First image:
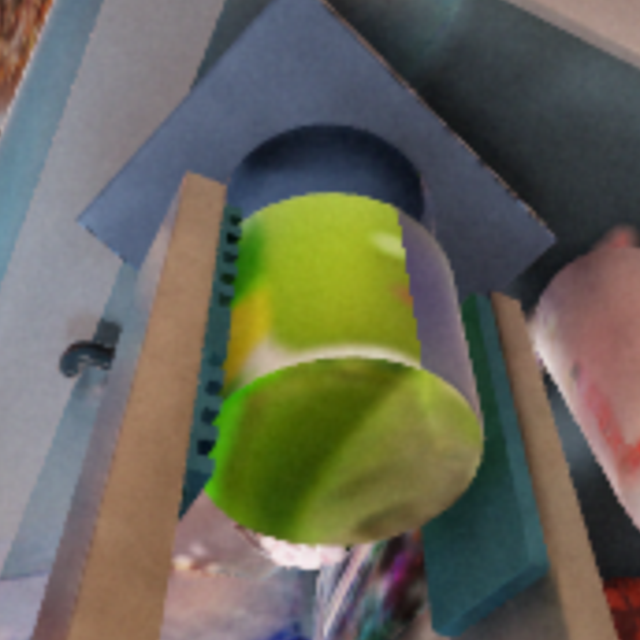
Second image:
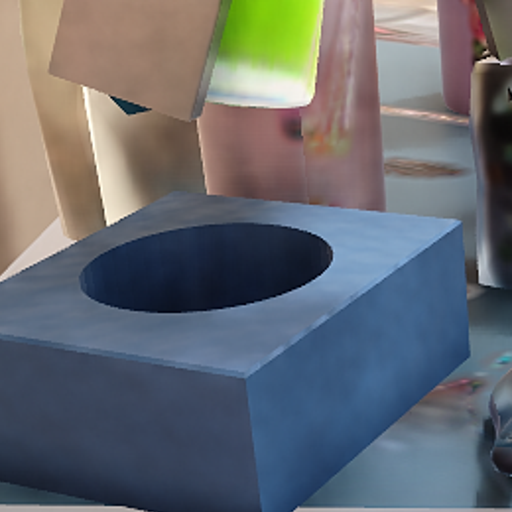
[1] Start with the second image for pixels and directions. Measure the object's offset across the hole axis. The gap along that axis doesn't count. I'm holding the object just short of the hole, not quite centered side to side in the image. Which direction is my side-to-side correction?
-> Leftward.
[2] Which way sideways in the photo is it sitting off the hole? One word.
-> right
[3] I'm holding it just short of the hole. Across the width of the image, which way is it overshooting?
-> To the right.
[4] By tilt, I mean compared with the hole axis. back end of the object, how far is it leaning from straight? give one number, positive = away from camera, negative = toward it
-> +5°
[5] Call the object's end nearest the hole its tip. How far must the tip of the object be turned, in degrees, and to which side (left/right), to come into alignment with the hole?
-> 15 degrees, right
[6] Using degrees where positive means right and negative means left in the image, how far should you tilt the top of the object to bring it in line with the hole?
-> -15°
